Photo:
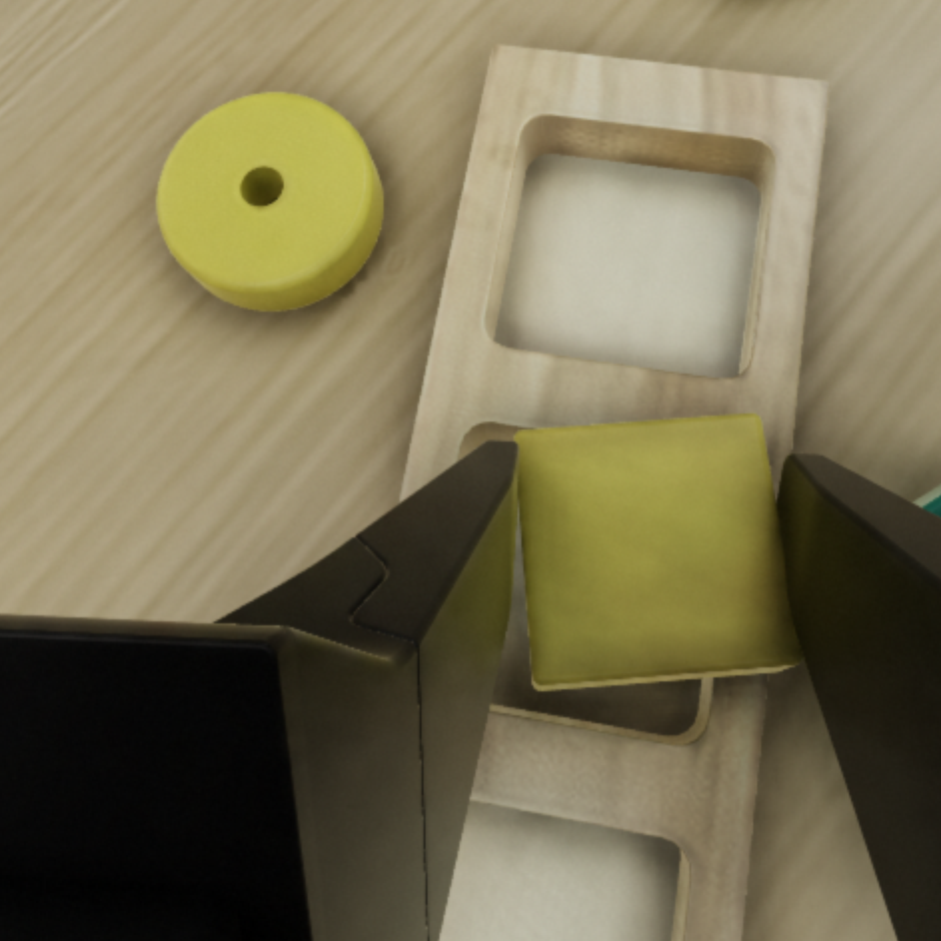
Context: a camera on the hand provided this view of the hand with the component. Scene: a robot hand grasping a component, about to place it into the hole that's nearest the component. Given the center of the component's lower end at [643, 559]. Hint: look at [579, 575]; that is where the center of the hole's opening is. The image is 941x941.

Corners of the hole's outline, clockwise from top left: [465, 417], [741, 459], [706, 751], [410, 696]
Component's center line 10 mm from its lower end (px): [652, 541]
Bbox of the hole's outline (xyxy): [410, 417, 741, 751]
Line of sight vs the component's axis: 14 degrees
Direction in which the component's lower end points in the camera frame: [0.00, 0.34, 0.94]
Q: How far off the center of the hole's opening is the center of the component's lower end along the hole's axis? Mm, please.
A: Unclear from nearly end-on: probably 0 to 12 mm. A look from the side would settle it.
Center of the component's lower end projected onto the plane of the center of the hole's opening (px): [640, 563]
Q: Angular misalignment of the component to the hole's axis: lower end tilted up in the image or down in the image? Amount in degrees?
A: 6 degrees down
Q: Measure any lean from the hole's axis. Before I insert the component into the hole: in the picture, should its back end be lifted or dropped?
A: Dropped
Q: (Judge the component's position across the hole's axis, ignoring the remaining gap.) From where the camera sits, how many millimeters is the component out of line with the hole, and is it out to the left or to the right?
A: 8 mm, to the right
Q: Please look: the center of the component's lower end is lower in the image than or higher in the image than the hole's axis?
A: Higher
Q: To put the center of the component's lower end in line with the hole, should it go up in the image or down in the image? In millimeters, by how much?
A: 2 mm down
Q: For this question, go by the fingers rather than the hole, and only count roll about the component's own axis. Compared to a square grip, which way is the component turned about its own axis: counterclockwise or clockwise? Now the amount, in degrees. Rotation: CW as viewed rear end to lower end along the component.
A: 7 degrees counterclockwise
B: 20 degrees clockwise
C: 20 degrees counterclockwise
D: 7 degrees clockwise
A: A
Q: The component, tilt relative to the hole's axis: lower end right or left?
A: Left
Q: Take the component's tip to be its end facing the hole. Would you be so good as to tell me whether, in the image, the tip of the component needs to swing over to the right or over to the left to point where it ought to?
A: It needs to swing 3° over to the right.
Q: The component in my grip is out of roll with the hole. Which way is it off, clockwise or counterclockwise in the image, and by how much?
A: Counterclockwise, by 14°.
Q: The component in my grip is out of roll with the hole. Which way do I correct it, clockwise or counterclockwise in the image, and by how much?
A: Clockwise, by 14°.
